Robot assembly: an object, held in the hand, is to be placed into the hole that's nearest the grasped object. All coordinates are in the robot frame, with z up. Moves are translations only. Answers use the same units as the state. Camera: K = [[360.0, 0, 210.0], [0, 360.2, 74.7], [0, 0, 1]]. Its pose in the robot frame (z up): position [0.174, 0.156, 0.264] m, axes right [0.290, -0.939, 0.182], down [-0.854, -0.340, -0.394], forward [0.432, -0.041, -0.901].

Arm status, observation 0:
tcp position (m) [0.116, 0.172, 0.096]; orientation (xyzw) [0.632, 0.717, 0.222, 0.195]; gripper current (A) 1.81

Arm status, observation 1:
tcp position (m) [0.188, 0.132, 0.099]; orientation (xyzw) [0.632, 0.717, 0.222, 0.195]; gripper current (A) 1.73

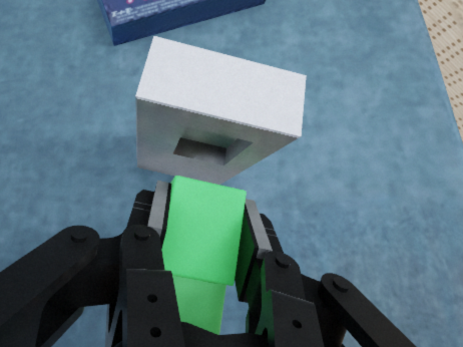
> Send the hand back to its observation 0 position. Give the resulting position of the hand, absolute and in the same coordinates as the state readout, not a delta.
[0.116, 0.172, 0.096]
